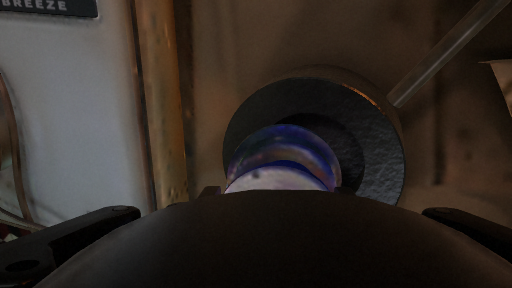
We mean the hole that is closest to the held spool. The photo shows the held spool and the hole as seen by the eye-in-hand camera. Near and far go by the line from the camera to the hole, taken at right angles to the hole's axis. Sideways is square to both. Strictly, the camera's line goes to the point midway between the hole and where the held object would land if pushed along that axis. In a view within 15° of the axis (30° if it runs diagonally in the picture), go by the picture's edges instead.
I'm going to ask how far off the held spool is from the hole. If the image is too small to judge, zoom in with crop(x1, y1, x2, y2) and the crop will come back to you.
crop(170, 18, 440, 288)
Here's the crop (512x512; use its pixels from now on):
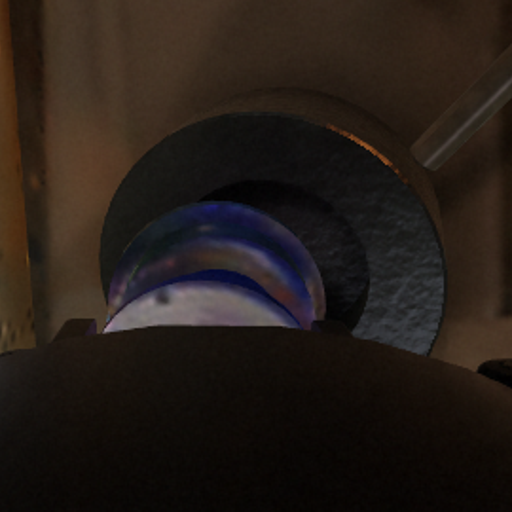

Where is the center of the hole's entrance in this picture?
(260,285)

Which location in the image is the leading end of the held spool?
(211,312)

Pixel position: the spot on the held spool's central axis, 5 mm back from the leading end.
(211,319)

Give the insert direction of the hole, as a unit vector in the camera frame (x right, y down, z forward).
[0.30, -0.35, 0.89]

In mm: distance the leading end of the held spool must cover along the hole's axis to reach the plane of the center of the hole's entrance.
18 mm

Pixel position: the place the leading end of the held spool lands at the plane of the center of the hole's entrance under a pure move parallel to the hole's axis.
(227,283)

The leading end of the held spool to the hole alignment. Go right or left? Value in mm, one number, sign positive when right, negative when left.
+8

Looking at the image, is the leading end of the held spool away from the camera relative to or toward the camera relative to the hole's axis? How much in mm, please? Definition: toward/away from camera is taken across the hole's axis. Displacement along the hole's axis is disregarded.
Away, 4 mm

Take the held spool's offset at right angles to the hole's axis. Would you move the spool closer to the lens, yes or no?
Yes

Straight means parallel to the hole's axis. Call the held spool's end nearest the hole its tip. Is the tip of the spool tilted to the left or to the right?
The tip is tilted to the left.

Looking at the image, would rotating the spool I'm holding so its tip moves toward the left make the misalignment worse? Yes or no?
Yes

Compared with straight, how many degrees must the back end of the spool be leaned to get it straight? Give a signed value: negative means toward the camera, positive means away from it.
+11°

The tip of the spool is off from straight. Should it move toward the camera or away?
toward

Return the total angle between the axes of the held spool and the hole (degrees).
15 deg
